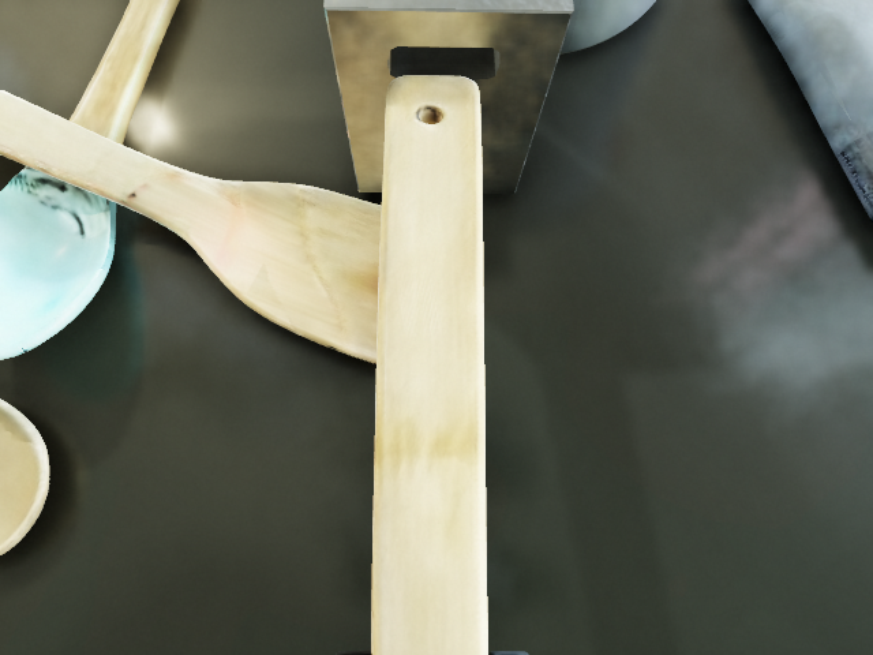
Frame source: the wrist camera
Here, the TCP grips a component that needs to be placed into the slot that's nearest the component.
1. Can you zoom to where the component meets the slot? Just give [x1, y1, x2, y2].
[250, 0, 730, 480]
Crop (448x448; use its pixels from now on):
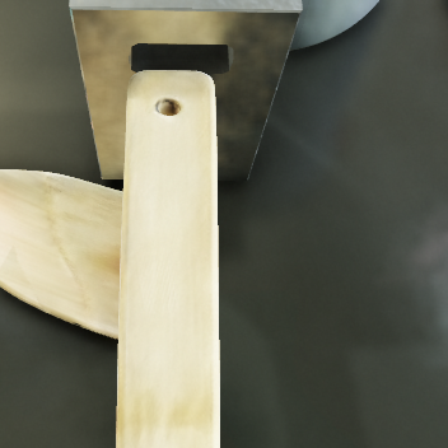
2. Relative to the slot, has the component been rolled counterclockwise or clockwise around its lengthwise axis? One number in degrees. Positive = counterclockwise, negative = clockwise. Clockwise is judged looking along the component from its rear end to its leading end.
1
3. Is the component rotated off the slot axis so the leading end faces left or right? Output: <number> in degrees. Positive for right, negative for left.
0
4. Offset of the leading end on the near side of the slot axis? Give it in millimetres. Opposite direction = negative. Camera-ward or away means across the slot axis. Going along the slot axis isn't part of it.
-5.0
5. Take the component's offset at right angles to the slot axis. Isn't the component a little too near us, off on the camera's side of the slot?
No
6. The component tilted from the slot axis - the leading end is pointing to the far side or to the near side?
Far side
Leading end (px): (171, 77)
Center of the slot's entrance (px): (181, 59)
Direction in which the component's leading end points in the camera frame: [0.00, -0.89, 0.45]
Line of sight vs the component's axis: 41°
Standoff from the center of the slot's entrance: 2.2 mm
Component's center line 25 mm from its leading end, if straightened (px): (171, 150)
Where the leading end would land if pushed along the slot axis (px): (171, 70)
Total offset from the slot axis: 5.8 mm
